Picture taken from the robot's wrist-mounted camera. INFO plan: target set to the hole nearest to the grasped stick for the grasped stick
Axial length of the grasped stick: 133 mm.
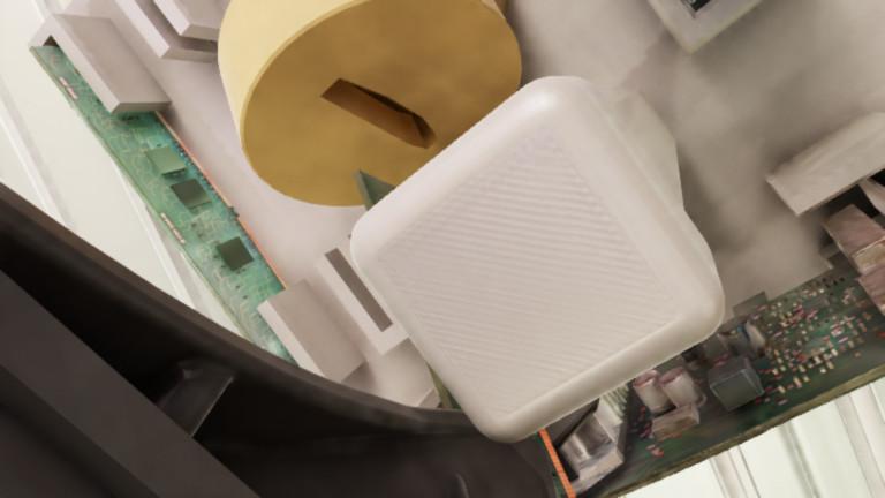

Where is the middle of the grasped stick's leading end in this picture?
(401, 192)
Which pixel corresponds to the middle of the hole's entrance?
(388, 115)
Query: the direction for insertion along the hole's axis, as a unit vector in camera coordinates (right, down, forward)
[-0.35, -0.80, 0.48]
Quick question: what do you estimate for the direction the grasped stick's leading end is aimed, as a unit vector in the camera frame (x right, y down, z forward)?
[-0.36, -0.81, 0.47]
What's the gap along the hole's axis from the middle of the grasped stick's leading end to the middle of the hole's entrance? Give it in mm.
17 mm
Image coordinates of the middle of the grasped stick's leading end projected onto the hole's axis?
(414, 173)
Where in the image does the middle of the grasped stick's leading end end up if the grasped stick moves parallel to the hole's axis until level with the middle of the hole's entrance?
(377, 135)
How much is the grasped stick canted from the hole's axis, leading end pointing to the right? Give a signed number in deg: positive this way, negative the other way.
0
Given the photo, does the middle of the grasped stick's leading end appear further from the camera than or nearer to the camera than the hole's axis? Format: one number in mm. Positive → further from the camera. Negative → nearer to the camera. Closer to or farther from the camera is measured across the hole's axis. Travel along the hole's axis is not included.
5
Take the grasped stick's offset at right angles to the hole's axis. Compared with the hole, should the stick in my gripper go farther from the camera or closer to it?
It should go closer to the camera.
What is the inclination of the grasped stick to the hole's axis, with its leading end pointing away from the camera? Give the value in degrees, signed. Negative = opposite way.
-1
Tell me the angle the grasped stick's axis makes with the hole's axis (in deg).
1°
